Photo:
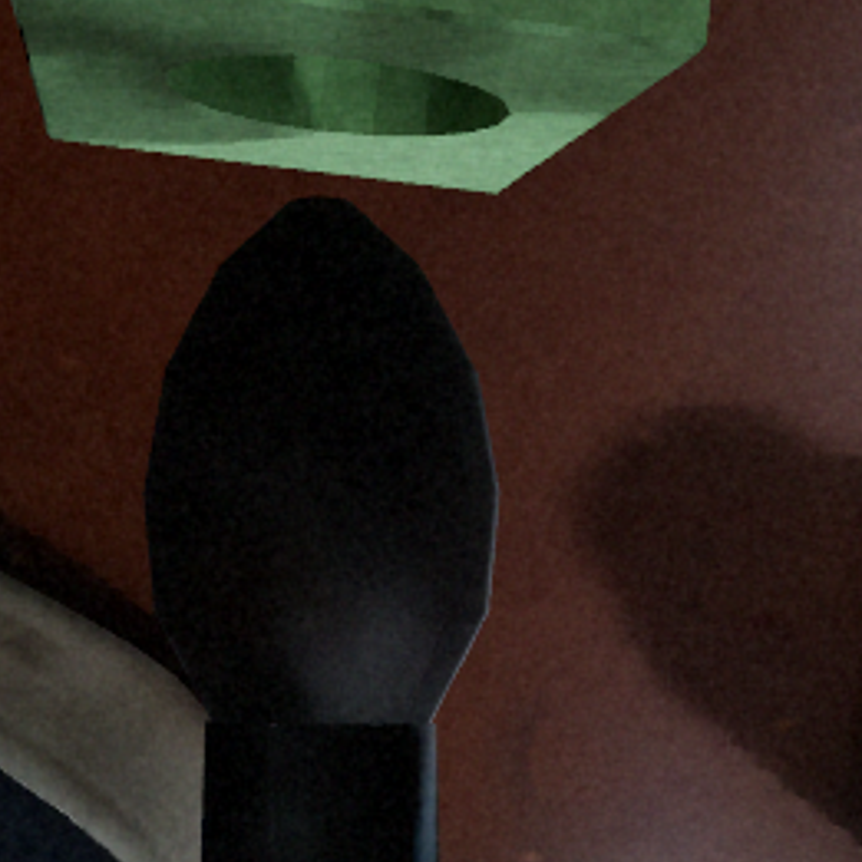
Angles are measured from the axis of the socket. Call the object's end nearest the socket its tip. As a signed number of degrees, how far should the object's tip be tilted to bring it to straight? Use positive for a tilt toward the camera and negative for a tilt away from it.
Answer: +8°
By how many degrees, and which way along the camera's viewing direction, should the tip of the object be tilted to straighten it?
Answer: 8° toward the camera
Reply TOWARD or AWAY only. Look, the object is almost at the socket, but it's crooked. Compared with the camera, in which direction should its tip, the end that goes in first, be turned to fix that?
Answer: TOWARD
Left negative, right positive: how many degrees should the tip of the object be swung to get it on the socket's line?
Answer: 6°
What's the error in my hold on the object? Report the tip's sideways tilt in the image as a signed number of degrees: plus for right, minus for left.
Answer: -6°
